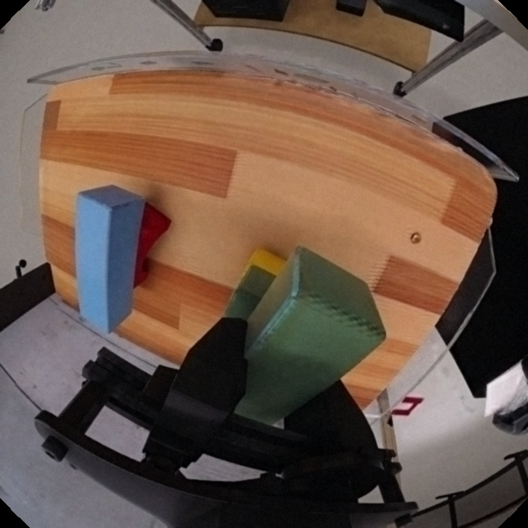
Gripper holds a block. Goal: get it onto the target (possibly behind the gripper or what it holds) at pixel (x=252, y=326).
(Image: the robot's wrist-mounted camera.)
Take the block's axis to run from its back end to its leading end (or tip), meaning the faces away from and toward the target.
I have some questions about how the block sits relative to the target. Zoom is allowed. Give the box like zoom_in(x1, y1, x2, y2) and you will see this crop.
zoom_in(130, 180, 410, 460)
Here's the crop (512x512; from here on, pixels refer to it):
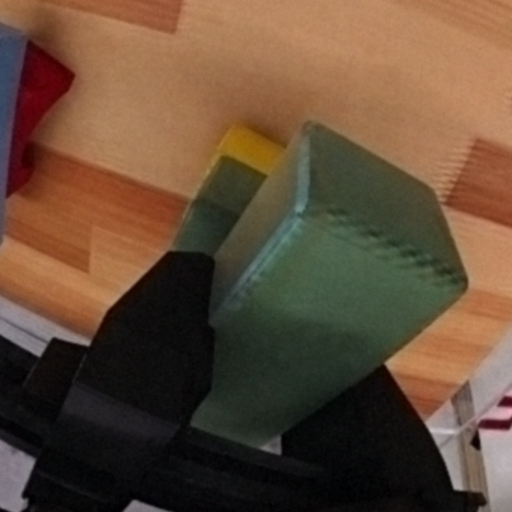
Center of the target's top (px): [223, 266]
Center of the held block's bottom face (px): [262, 294]
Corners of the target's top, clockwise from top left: [186, 197], [303, 247], [256, 324], [155, 281]
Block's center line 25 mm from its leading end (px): [250, 382]
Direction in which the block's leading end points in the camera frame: [0.13, -0.45, 0.88]
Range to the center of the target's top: 11.2 cm
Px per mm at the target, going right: 4.0
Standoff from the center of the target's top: 7.9 mm
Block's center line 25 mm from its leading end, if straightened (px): [241, 376]
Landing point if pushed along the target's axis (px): [267, 273]
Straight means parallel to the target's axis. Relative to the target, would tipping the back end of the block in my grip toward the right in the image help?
No
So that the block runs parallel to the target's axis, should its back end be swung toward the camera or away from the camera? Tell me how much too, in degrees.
Toward, 3.1°
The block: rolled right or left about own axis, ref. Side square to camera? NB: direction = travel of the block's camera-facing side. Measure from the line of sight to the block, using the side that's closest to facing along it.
Right
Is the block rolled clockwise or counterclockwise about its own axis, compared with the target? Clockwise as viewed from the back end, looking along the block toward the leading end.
Clockwise
